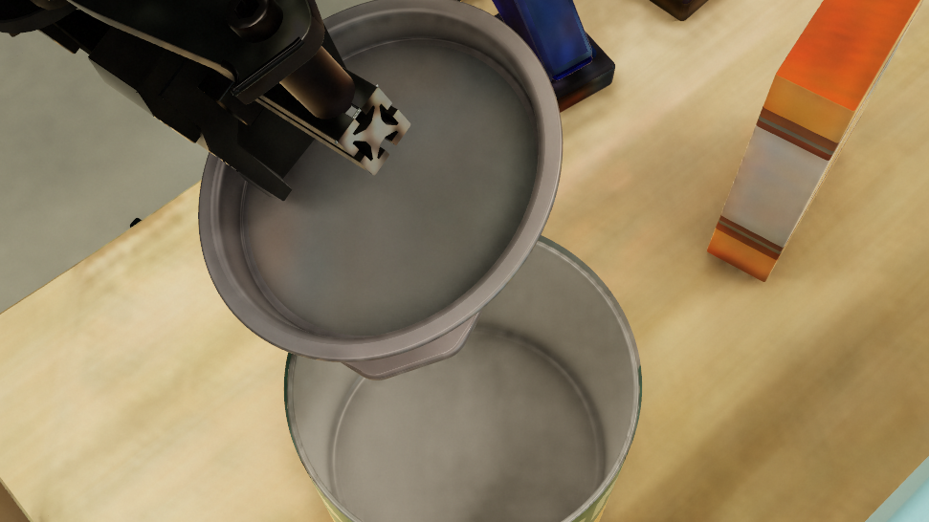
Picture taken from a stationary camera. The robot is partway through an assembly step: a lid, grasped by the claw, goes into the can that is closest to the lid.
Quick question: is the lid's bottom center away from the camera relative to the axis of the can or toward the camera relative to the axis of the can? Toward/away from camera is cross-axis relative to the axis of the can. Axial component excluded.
away
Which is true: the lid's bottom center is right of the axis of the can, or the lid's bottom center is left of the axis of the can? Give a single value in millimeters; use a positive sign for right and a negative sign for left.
-9.2
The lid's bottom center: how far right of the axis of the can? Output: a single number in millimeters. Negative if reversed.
-9.2
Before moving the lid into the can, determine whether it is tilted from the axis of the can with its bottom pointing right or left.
right
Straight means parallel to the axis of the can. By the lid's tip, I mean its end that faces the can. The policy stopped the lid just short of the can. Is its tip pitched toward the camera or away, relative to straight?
Its tip is pitched away from the camera.
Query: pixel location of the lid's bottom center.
(389, 187)
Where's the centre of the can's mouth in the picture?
(462, 377)
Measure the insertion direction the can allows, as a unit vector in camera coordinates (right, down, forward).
[0.02, 0.47, 0.88]
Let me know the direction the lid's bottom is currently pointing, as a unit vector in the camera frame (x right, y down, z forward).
[0.33, 0.33, 0.89]
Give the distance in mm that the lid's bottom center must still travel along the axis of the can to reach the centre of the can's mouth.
26.4 mm
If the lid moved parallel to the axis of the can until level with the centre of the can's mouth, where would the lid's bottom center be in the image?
(400, 257)
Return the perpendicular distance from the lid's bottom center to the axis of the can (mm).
27.8 mm
